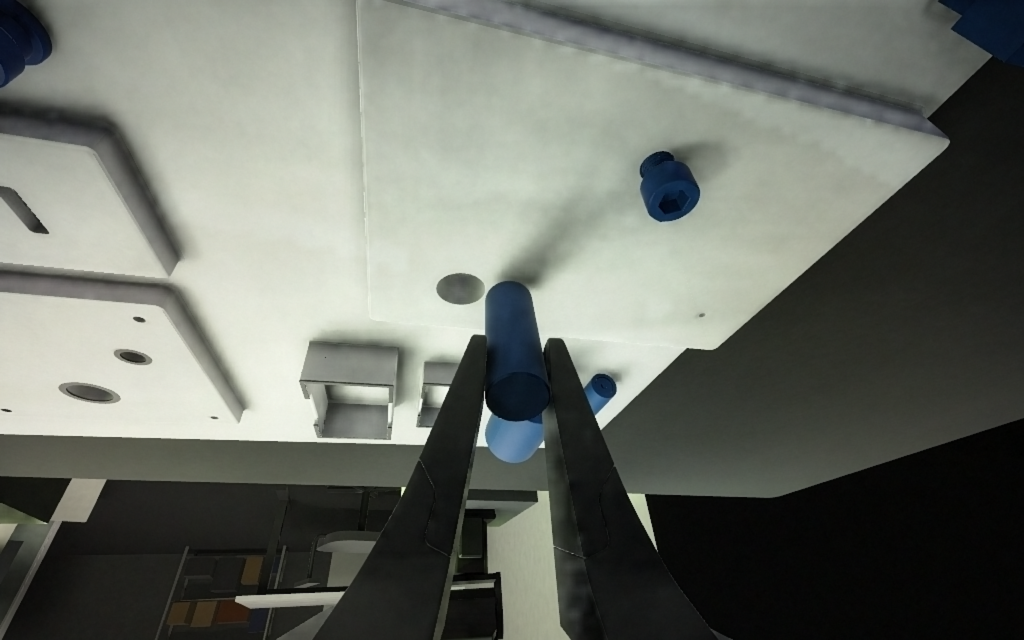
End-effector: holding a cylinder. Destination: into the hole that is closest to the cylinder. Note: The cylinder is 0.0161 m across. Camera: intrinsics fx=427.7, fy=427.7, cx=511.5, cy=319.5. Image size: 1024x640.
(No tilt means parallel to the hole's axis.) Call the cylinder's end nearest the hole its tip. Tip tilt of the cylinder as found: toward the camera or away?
As found, the tip is tilted 22.5° away from the camera.
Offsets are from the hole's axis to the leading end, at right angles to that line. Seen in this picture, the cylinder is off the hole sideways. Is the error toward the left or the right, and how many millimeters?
Toward the right, 16.2 mm
